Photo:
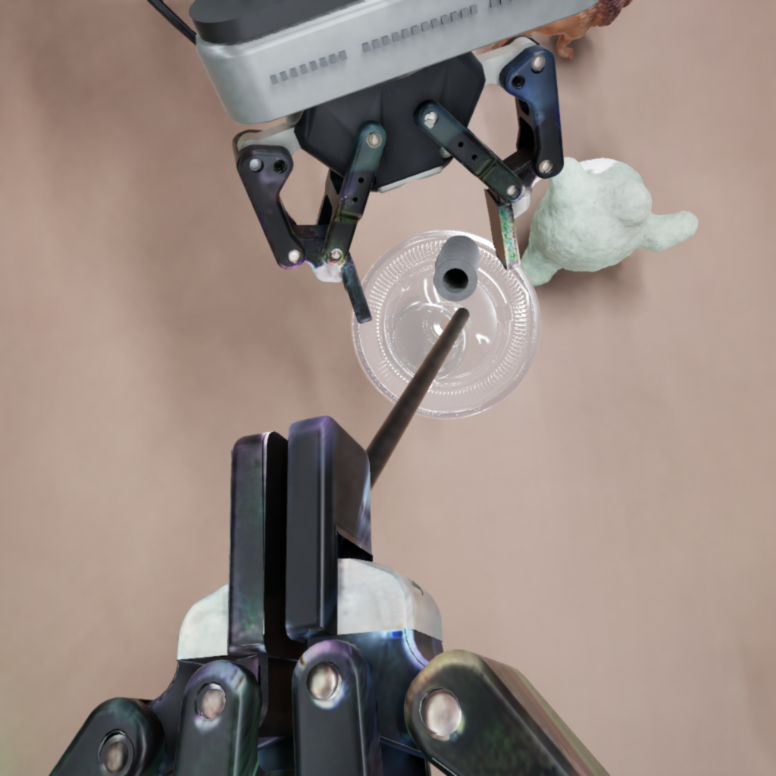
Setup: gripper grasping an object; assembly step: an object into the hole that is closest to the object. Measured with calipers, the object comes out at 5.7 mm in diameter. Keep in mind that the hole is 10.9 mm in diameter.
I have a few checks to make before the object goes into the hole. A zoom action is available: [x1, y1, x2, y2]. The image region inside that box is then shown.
[410, 250, 520, 360]
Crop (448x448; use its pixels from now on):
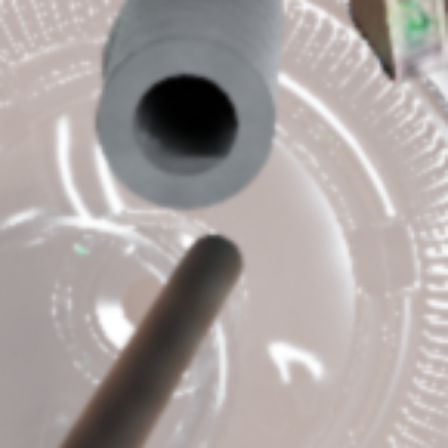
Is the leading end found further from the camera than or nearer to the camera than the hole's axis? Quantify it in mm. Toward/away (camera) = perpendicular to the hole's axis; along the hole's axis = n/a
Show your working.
Leading end at (213, 263), hole at (185, 125)
Gap along the axis ≈ 24.8 mm
Pushed straight in, it lands at (223, 185)
Its miss has a component of 54.0 px further from the camera
Scale that way ≈ 9.23 px/mm
Offset = 54.0 / 9.23 = 5.9 mm
=> Further, 5.9 mm
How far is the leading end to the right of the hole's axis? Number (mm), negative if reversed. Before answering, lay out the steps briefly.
Leading end at (213, 263), hole at (185, 125)
Gap along the axis ≈ 24.8 mm
Pushed straight in, it lands at (223, 185)
Its miss has a component of 46.5 px to the right
Scale that way ≈ 9.59 px/mm
Offset = 46.5 / 9.59 = 4.8 mm
=> 4.8
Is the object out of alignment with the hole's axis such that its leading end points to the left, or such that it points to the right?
Right
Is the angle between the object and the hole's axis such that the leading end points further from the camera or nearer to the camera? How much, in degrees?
Further, 4°
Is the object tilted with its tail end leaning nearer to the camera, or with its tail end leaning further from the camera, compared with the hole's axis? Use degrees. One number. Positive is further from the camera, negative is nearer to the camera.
-4
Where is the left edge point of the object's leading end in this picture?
(184, 258)
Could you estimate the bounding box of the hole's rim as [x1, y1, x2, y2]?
[132, 74, 237, 175]
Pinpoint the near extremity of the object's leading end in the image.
(218, 234)
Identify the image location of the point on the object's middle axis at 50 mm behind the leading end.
(123, 412)
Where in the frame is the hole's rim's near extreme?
(192, 74)
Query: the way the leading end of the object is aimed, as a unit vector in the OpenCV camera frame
[0.24, -0.34, 0.91]
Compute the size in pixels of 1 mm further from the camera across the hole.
9.3
